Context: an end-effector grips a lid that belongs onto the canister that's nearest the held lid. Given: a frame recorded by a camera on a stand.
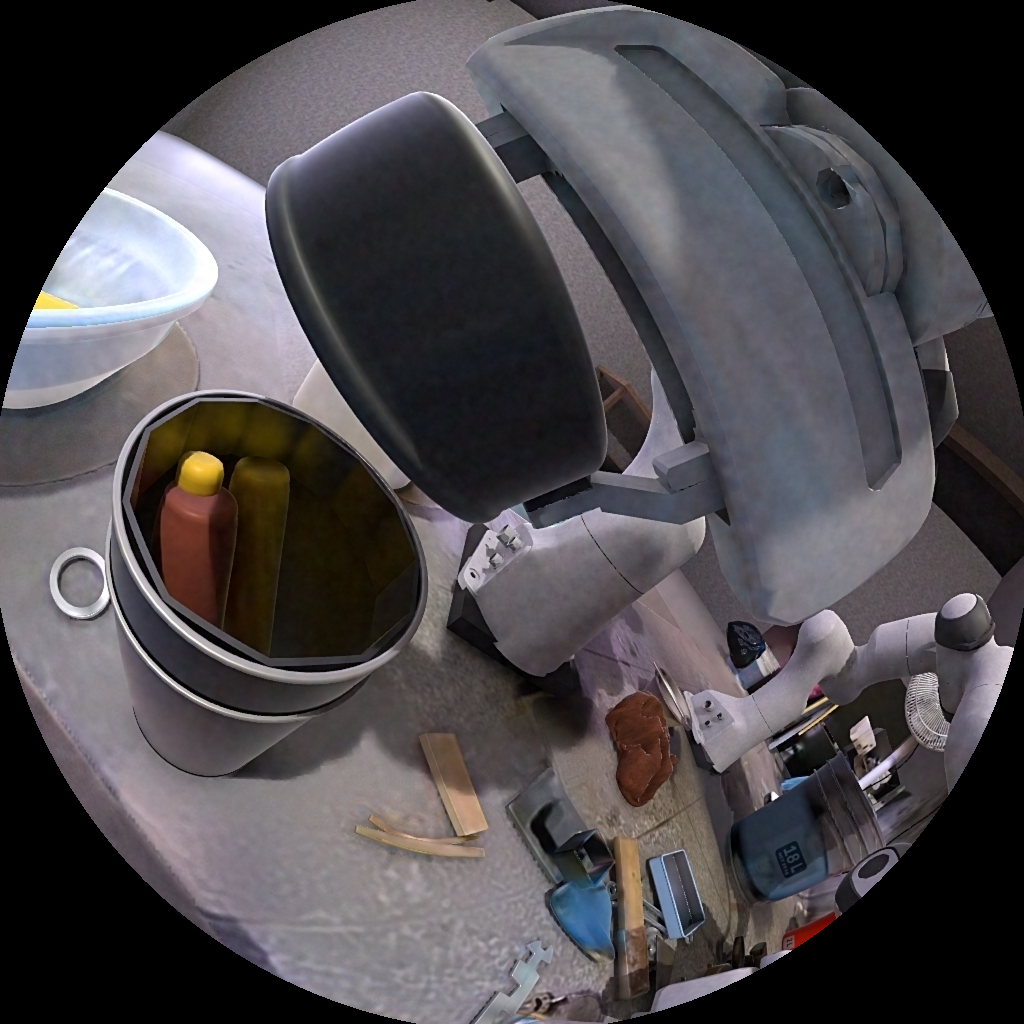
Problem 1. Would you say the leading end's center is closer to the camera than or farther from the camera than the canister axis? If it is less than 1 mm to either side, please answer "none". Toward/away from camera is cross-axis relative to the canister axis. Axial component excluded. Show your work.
Leading end at [406, 330], canister at [290, 501]
Gap along the axis ≈ 42.3 mm
Pushed straight on, it lands at [300, 473]
Its miss has a component of 28.9 px farther from the camera
Scale that way ≈ 2.64 px/mm
Offset = 28.9 / 2.64 = 10.9 mm
Answer: Farther

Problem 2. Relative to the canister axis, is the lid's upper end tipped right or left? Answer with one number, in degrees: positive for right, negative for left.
+20

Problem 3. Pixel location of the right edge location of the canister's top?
[431, 585]

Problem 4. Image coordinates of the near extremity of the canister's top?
[218, 659]

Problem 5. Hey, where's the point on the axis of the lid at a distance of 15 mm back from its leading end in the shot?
[474, 295]

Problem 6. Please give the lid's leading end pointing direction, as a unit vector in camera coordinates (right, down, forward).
[-0.91, 0.38, 0.17]

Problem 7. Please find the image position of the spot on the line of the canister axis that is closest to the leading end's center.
[406, 341]
